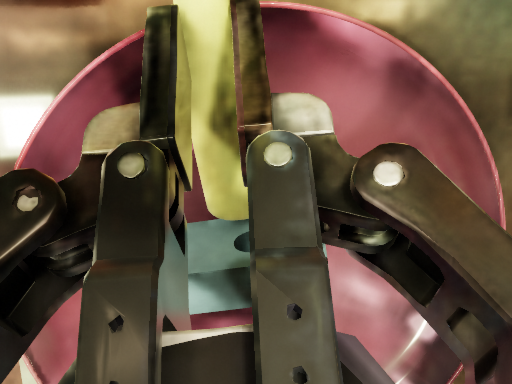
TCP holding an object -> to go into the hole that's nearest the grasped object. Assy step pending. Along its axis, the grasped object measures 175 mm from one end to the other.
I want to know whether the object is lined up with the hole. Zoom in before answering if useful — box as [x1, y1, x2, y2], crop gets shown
[130, 20, 410, 300]
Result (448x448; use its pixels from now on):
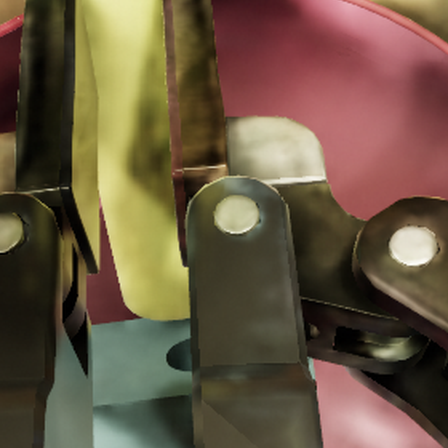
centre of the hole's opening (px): (216, 350)
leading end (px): (175, 314)
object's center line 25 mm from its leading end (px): (161, 236)
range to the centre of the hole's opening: 18.2 cm
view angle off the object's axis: 37°
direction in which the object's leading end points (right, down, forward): [0.08, 0.63, 0.77]
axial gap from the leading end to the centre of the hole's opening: 0.0030 m
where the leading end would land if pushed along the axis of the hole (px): (178, 323)
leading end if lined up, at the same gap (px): (214, 342)
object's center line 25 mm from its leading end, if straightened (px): (152, 232)
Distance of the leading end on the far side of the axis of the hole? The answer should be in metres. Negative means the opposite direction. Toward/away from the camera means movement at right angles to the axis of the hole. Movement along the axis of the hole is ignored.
0.0098
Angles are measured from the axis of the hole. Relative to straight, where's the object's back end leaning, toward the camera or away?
It's leaning toward the camera.
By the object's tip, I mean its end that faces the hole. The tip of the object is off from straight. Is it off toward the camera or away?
away
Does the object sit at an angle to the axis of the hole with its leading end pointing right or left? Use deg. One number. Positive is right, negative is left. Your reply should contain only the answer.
-3
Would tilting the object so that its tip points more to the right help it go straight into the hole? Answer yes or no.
yes
